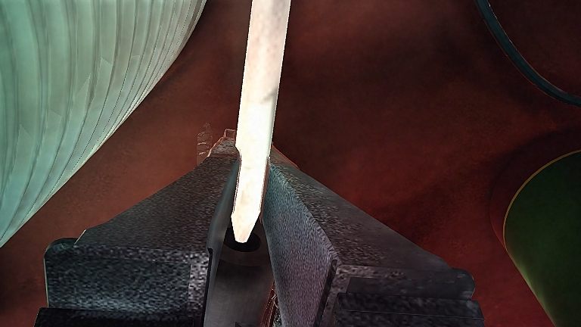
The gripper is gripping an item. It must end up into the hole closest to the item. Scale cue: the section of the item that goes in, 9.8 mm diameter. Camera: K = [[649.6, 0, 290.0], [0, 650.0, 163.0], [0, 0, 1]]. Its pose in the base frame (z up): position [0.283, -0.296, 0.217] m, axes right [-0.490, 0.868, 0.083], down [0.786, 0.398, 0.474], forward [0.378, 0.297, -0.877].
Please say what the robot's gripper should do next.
Swing the item's tail end 6 degrees right and 7 degrees closer to the camera, pivoting on its leading end. Shift the item 5.1 mm farther from the camera. Then slide it straight in.
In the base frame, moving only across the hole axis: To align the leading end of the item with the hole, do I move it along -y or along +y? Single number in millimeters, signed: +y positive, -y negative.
0.7
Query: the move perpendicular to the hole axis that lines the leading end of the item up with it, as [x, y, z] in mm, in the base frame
[-0.2, 0.7, -5.1]
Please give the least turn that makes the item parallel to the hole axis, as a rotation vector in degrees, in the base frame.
[-2, 7, -5]
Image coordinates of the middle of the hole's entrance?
x=240, y=239
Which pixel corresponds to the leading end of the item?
x=241, y=239
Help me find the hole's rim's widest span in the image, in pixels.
42
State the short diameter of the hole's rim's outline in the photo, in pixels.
23
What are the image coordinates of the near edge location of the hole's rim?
x=237, y=251
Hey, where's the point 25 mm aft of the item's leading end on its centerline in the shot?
x=251, y=160
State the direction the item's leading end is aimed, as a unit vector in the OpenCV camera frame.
[-0.14, 0.93, 0.34]
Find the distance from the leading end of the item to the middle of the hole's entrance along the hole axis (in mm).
3.3
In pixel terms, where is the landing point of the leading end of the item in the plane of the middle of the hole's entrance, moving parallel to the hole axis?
x=238, y=248
